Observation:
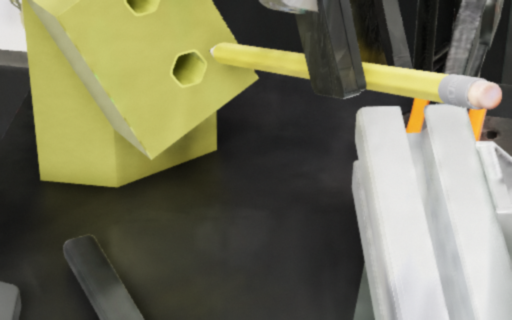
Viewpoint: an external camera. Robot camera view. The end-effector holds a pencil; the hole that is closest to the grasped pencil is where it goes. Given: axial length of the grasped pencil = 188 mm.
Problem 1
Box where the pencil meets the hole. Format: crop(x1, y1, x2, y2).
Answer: crop(150, 0, 270, 120)
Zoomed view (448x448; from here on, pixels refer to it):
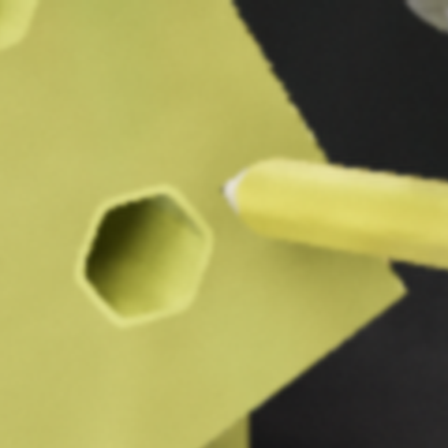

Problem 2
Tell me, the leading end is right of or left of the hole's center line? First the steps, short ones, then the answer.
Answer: Leading end at [222, 189], hole at [144, 256]
Gap along the axis ≈ 0.3 mm
Pushed straight in, it lands at [221, 188]
Its miss has a component of 78.4 px right
Scale that way ≈ 9.96 px/mm
Offset = 78.4 / 9.96 = 7.9 mm
Answer: Right

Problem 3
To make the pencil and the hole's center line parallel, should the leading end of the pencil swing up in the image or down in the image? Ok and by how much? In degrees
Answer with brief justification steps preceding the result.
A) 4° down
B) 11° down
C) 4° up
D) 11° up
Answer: Leading end at [222, 189]
30 mm back along its center line: [343, 208]
If it were straight, that would be at [355, 270]
The difference has a component of 60.9 px up in the image
At about 10.86 px/mm, that's 60.9 / 10.86 = 5.6 mm
Its back end leans asin(5.6 / 30) = 11° that way, so its leading end points down in the image
Answer: D

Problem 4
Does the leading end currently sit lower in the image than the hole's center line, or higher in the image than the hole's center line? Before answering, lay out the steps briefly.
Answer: Leading end at [222, 189], hole at [144, 256]
Gap along the axis ≈ 0.3 mm
Pushed straight in, it lands at [221, 188]
Its miss has a component of 57.8 px up in the image
Scale that way ≈ 10.34 px/mm
Offset = 57.8 / 10.34 = 5.6 mm
Answer: Higher

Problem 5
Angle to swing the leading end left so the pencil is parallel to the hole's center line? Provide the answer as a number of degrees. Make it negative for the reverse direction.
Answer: 2
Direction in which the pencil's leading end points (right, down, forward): [-0.38, -0.12, 0.92]
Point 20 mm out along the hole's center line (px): [228, 311]
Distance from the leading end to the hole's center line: 9.7 mm
